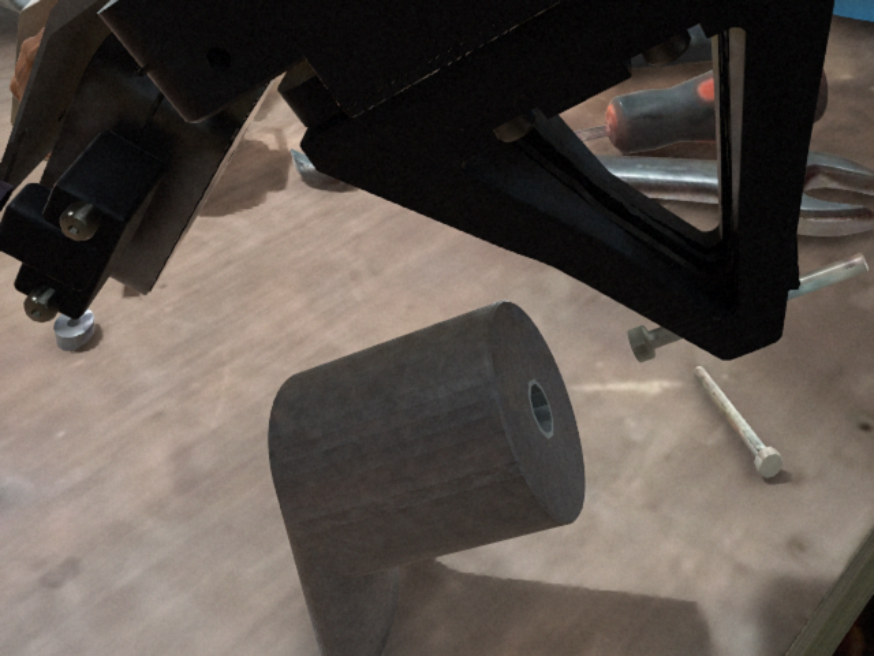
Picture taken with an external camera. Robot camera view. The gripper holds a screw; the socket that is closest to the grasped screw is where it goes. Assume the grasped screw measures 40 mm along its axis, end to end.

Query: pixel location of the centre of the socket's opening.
(541, 408)

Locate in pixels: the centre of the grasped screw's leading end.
(633, 346)

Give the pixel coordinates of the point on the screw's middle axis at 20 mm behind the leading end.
(743, 306)

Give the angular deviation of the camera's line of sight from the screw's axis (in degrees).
79

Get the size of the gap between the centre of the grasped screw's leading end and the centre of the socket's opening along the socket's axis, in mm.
21.0

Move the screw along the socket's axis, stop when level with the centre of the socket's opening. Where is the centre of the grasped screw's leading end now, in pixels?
(527, 380)

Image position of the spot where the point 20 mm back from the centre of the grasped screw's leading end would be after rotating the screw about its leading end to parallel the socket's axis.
(745, 311)

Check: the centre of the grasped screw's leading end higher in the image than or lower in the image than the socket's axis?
higher

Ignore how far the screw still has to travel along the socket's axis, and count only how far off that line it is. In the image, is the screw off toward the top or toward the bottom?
Top

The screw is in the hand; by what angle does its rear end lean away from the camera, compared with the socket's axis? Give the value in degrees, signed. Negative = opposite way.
0

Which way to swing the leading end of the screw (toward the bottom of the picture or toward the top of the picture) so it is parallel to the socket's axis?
up

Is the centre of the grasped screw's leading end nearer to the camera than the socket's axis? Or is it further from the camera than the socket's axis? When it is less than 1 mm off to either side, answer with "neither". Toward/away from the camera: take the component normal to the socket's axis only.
nearer

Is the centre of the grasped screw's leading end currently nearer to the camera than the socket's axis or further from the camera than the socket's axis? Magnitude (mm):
2.9 mm nearer
